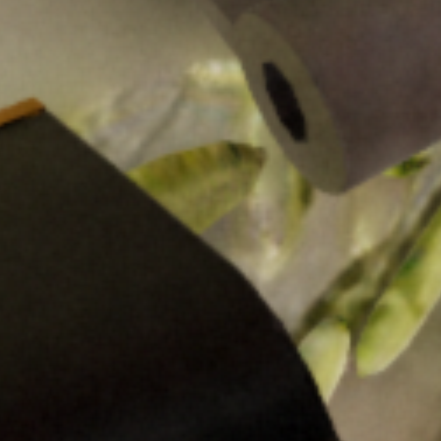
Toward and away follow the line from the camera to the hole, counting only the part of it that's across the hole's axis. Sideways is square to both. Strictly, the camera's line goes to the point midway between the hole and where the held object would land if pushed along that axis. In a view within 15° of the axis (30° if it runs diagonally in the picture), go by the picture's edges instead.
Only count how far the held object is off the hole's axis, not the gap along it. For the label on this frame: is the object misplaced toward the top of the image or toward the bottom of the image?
Bottom
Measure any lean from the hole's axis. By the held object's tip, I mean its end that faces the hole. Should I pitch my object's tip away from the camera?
Yes.
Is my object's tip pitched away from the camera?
No.
